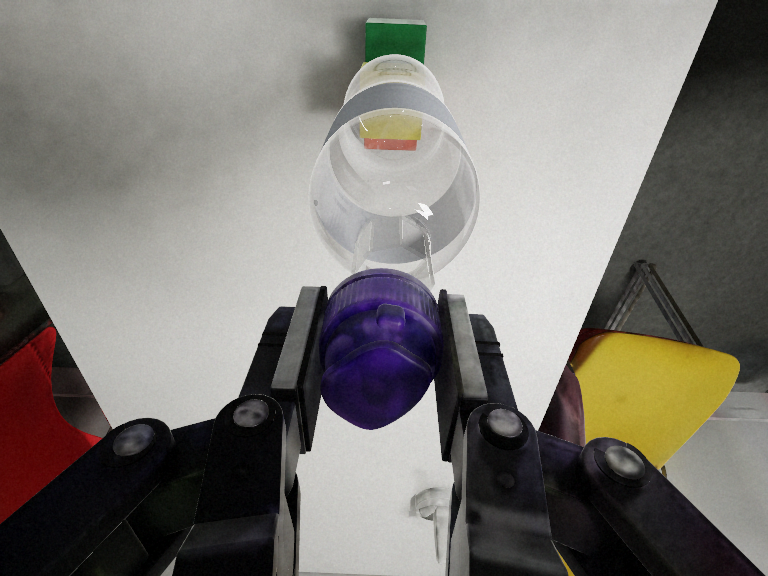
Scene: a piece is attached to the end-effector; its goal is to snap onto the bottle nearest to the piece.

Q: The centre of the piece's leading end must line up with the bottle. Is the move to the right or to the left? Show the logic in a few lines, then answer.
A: Leading end at (381, 319), bottle at (393, 279)
Gap along the axis ≈ 19.5 mm
Pushed straight on, it lands at (383, 279)
Its miss has a component of 9.9 px to the left
Scale that way ≈ 3.18 px/mm
Offset = 9.9 / 3.18 = 3.1 mm
Final answer: Right

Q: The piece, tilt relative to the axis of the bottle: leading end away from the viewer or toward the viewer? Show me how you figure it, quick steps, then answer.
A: If it were straight, the piece would be seen about 40° from end-on
It's seen about 33° from end-on
Its rear end leans 40 - 33 = 7° toward the viewer, so its leading end points away from the viewer
Final answer: Away
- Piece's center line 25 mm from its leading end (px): (379, 380)
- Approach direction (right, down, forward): [0.02, -0.59, 0.81]
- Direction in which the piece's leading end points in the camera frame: [0.02, -0.48, 0.88]
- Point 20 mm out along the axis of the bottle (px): (393, 320)
